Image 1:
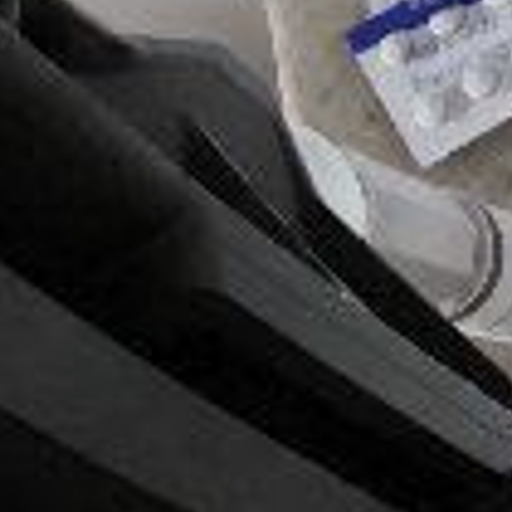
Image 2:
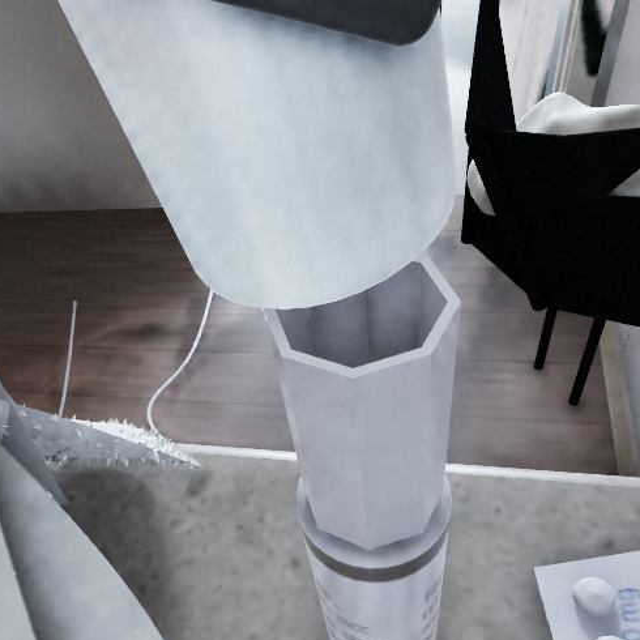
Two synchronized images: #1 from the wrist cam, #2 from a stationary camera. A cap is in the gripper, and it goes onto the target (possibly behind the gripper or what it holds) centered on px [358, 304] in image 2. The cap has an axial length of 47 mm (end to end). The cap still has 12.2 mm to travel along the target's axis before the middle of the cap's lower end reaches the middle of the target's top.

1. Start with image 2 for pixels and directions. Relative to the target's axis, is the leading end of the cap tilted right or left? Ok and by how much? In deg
9° right
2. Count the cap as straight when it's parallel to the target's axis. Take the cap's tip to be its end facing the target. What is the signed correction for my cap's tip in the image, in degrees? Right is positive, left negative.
-9°
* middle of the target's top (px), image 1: [310, 211]
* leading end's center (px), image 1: [281, 217]
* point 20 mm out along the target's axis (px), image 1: [248, 188]
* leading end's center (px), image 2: [320, 226]
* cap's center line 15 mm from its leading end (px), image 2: [281, 95]
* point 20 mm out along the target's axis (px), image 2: [348, 156]
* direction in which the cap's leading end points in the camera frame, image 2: [0.32, 0.61, 0.73]
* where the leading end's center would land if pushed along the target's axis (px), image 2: [330, 307]
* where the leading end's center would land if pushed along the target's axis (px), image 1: [318, 230]
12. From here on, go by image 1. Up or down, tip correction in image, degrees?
Down 7°
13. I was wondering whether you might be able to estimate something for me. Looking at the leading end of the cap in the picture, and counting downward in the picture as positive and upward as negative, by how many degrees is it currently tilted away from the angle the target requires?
-7°
